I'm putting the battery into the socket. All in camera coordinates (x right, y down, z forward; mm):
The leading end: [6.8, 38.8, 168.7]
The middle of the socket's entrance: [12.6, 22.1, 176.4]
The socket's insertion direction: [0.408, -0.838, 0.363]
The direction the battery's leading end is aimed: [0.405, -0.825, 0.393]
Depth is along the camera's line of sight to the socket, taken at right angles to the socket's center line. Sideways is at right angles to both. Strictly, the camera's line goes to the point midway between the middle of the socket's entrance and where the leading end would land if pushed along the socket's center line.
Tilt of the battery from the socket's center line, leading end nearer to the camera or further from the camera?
further

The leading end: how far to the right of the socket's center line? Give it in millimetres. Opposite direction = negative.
+2.1

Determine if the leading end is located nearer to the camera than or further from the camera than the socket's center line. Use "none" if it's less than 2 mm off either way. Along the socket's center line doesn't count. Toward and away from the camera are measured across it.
none
